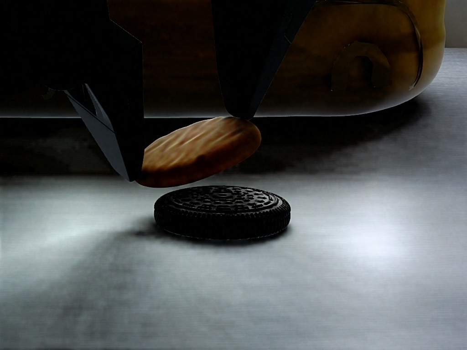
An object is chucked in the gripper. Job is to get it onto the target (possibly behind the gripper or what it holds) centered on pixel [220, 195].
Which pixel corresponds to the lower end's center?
(200, 160)

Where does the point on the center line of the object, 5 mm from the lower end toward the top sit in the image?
(195, 146)

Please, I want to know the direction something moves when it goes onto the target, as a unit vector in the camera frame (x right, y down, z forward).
[-0.02, 0.98, 0.22]

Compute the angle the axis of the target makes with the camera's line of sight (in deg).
77°

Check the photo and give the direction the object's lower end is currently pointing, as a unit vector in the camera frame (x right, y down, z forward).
[0.31, 0.89, 0.32]

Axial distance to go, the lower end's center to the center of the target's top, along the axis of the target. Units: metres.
0.0091 m

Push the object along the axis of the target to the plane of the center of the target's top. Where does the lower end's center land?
(199, 187)

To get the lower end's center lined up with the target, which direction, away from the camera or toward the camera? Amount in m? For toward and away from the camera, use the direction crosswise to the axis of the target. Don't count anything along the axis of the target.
toward, 0.0105 m

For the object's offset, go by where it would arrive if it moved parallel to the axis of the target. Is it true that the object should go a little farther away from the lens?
No

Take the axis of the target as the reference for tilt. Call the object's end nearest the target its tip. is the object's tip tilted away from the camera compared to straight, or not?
yes

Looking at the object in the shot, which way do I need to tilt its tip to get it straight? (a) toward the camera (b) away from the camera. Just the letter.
a
